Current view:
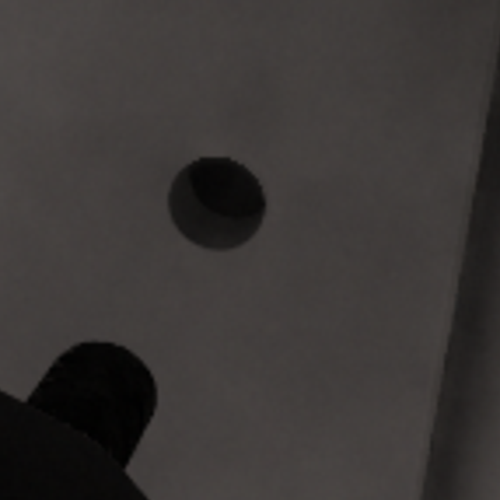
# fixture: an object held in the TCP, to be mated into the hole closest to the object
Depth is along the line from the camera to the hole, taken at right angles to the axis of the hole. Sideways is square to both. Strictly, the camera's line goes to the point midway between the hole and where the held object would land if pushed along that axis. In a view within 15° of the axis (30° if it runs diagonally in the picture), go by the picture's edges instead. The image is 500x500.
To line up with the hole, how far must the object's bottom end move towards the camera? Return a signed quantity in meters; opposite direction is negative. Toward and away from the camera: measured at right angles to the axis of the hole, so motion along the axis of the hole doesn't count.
+0.004
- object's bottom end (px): (103, 389)
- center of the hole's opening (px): (216, 203)
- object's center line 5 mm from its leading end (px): (85, 419)
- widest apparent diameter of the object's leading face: 112 px
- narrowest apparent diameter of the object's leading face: 97 px
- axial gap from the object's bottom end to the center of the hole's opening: 0.033 m
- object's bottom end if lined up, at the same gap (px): (130, 343)
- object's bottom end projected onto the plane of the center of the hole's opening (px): (194, 241)
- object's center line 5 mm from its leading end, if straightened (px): (84, 419)
